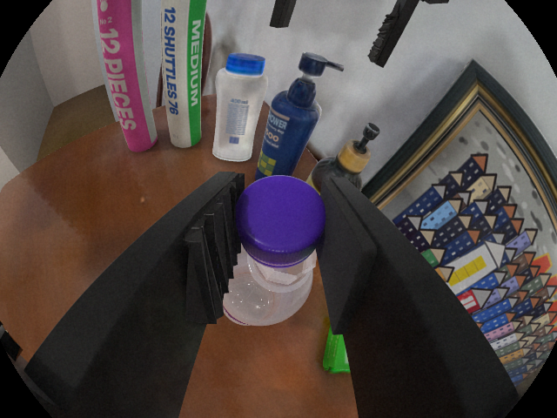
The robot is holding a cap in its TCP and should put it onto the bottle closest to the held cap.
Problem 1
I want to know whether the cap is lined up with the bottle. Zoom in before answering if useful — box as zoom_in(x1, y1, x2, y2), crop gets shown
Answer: zoom_in(200, 180, 340, 320)
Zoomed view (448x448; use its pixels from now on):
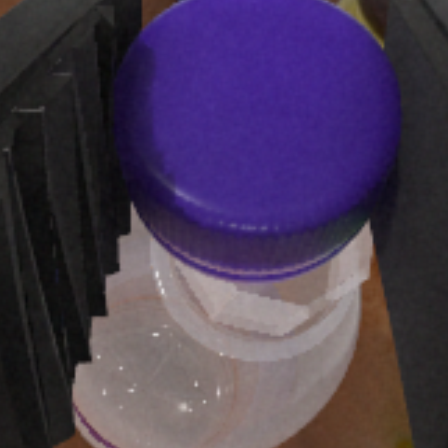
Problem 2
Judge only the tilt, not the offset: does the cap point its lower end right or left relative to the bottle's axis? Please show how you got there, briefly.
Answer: Lower end at [253, 165]
10 mm back along its center line: [256, 122]
If it were straight, that would be at [274, 126]
The difference has a component of 18.1 px left
At about 9.16 px/mm, that's 18.1 / 9.16 = 2.0 mm
Its tail end leans asin(2.0 / 10) = 12° that way, so its lower end points right
Final answer: right
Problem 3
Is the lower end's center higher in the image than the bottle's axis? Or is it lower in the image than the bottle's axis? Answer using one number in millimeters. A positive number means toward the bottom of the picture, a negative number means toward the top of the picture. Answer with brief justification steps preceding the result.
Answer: Lower end at [253, 165], bottle at [286, 219]
Gap along the axis ≈ 3.9 mm
Pushed straight on, it lands at [246, 178]
Its miss has a component of 38.4 px toward the top of the picture
Scale that way ≈ 7.54 px/mm
Offset = 38.4 / 7.54 = 5.1 mm
Final answer: -5.1
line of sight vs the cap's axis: 27°
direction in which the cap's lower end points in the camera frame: [-0.03, 0.54, 0.84]
